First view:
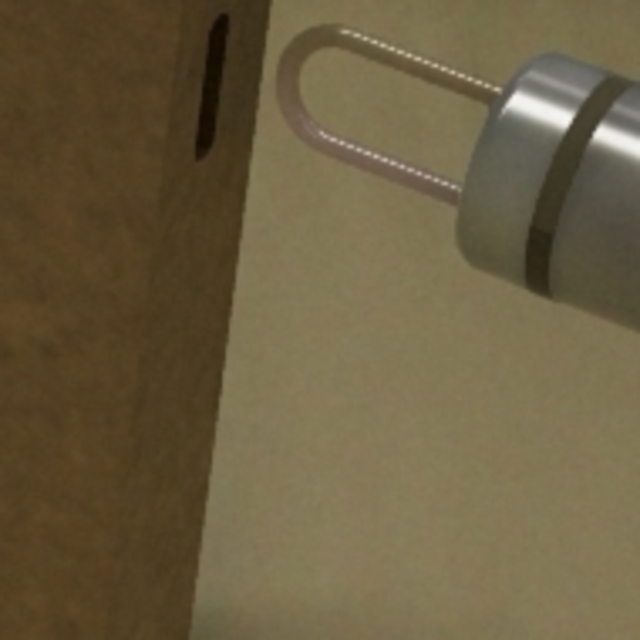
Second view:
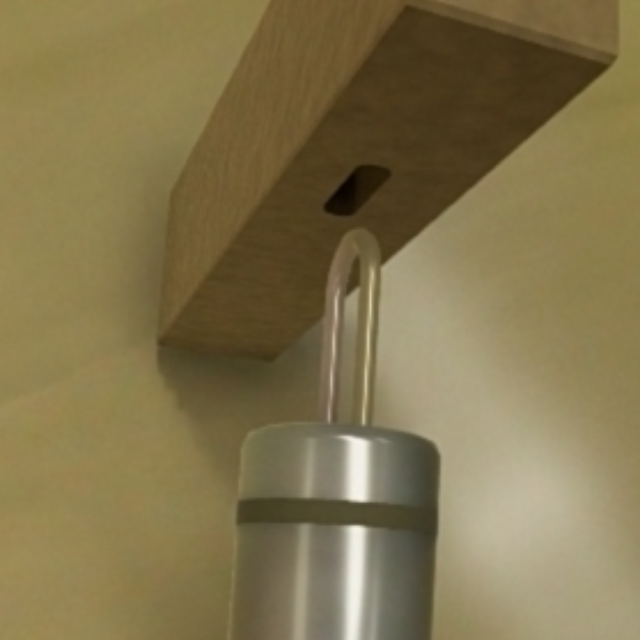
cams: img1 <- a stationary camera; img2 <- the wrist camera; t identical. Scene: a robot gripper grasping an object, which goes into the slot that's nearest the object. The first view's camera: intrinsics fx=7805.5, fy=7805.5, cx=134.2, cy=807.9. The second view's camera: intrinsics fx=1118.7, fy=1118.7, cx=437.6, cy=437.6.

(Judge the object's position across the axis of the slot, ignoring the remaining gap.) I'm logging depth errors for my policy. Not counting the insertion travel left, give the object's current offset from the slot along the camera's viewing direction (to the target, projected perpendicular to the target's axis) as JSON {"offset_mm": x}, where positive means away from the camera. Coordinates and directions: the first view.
{"offset_mm": -3.0}

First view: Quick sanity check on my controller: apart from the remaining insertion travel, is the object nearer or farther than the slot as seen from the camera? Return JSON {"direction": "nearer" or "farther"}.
{"direction": "nearer"}

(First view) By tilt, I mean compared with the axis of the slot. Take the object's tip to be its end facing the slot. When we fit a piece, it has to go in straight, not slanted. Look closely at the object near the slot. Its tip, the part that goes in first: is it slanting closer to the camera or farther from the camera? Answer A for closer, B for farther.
A

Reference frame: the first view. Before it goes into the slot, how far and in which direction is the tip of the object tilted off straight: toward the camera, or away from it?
3° toward the camera

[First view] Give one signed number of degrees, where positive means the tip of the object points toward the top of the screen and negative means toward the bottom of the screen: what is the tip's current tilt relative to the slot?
3

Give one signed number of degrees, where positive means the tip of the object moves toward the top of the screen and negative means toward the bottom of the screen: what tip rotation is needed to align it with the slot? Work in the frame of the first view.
-3

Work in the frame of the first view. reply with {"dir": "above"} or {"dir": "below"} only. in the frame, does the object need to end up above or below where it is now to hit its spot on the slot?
{"dir": "below"}

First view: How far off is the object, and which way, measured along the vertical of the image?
3.2 mm toward the top

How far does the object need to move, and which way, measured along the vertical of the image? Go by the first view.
3.2 mm toward the bottom
